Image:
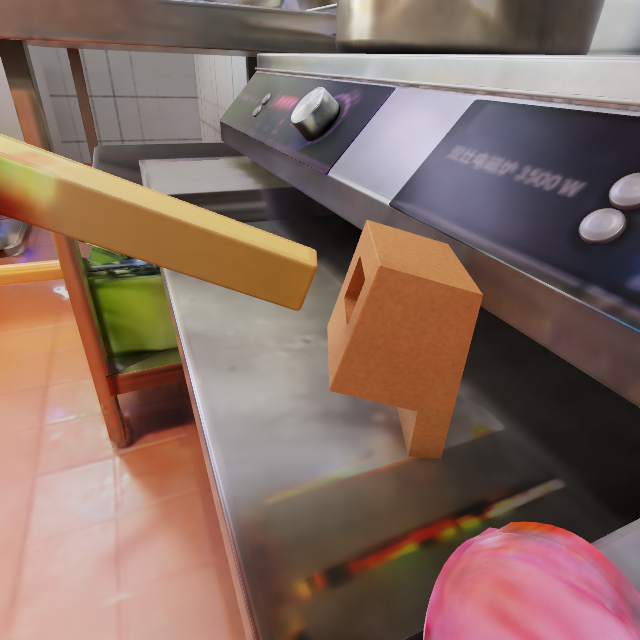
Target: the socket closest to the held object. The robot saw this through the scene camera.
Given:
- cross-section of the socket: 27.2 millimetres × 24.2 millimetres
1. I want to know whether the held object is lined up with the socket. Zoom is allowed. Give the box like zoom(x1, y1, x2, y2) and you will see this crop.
zoom(110, 80, 420, 390)
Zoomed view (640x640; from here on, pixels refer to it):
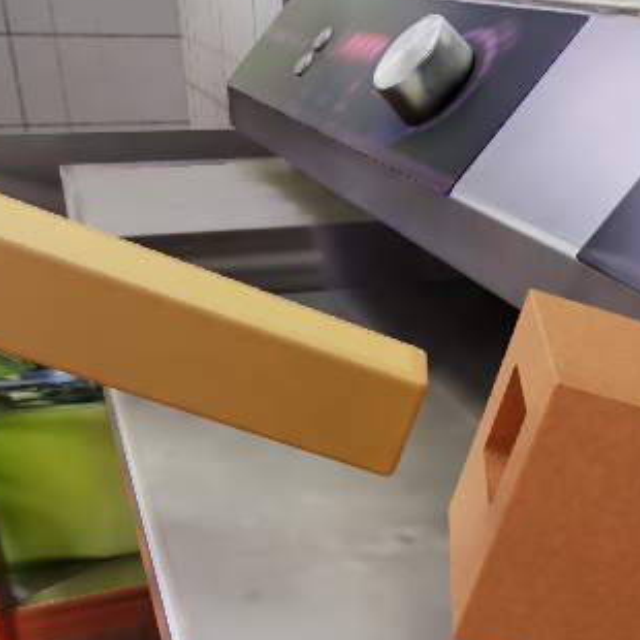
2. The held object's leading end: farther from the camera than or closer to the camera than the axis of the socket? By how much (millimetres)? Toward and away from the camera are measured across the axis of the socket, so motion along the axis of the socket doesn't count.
Unclear from this view: probably between 2 mm closer and 8 mm farther. I'd look again from closer, or from another side.
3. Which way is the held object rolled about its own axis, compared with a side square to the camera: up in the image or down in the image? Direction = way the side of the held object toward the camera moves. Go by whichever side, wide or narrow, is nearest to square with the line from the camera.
down
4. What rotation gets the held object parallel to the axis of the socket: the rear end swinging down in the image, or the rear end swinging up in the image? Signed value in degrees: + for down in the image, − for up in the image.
4
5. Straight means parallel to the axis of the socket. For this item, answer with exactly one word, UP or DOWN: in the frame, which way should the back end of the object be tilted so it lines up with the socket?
DOWN
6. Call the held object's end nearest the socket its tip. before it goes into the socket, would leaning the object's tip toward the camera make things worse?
no
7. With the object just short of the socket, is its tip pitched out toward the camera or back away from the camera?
Back away from the camera
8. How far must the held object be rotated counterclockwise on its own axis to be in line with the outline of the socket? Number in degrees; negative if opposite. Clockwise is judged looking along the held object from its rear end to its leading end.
-5
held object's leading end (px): x=411, y=413
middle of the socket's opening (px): x=503, y=433
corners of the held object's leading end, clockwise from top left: x=428, y=350, x=432, y=386, x=394, y=481, x=394, y=437
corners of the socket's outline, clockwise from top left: x=516, y=361, x=527, y=412, x=489, y=509, x=483, y=449
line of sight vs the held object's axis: 82°
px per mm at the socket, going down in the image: 4.5
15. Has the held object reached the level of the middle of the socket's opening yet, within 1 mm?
no
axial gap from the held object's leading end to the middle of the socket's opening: 21 mm
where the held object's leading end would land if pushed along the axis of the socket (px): x=500, y=437
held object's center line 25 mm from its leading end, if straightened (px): x=301, y=383
